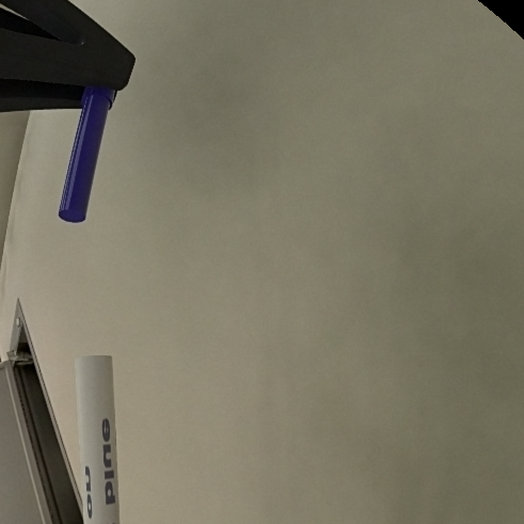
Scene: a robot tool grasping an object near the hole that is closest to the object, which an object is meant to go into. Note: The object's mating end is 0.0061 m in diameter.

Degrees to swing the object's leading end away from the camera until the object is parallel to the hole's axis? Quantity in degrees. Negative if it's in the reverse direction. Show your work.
Leading end at [72, 216]
30 mm back along its center line: [92, 119]
If it were straight, that would be at [69, 114]
The difference has a component of 4.3 px away from the camera
At about 2.38 px/mm, that's 4.3 / 2.38 = 1.8 mm
Its tail end leans asin(1.8 / 30) = 3° that way, so its leading end points towards the camera
=> 3
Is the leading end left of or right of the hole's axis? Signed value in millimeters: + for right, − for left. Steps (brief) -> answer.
Leading end at [72, 216], hole at [93, 357]
Gap along the axis ≈ 31.4 mm
Pushed straight in, it lands at [77, 355]
Its miss has a component of 15.8 px left
Scale that way ≈ 4.75 px/mm
Offset = 15.8 / 4.75 = 3.3 mm
=> -3.3
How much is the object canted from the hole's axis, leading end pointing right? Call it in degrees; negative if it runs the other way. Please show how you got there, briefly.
Leading end at [72, 216]
30 mm back along its center line: [92, 119]
If it were straight, that would be at [69, 114]
The difference has a component of 23.5 px right
At about 4.22 px/mm, that's 23.5 / 4.22 = 5.6 mm
Its tail end leans asin(5.6 / 30) = 11° that way, so its leading end points left
=> -11
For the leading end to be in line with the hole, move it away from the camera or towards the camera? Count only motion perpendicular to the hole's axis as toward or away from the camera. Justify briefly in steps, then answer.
Leading end at [72, 216], hole at [93, 357]
Gap along the axis ≈ 31.4 mm
Pushed straight in, it lands at [77, 355]
Its miss has a component of 3.4 px towards the camera
Scale that way ≈ 0.57 px/mm
Offset = 3.4 / 0.57 = 6.0 mm
=> Away
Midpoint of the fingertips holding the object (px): [122, 83]
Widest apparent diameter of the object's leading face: 28 px
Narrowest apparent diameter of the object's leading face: 13 px
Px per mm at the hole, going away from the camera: 0.5
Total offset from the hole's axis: 6.9 mm
